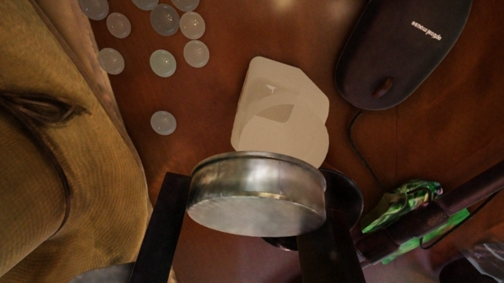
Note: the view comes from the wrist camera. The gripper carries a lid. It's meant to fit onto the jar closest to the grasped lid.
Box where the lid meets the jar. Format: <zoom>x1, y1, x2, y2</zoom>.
<zoom>120, 3, 400, 283</zoom>
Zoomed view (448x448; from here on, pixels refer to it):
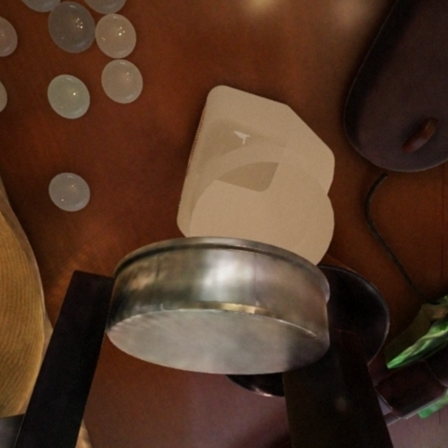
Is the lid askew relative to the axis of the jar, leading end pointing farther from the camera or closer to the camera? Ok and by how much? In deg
30° closer
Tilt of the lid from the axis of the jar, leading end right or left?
Right
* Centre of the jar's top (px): [261, 231]
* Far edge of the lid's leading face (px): [234, 326]
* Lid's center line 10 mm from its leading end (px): [216, 338]
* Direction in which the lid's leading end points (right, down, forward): [0.08, -0.84, 0.54]
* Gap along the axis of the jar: 25.4 mm
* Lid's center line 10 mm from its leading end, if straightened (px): [219, 322]
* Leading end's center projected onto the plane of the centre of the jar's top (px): [218, 232]
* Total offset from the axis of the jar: 11.2 mm
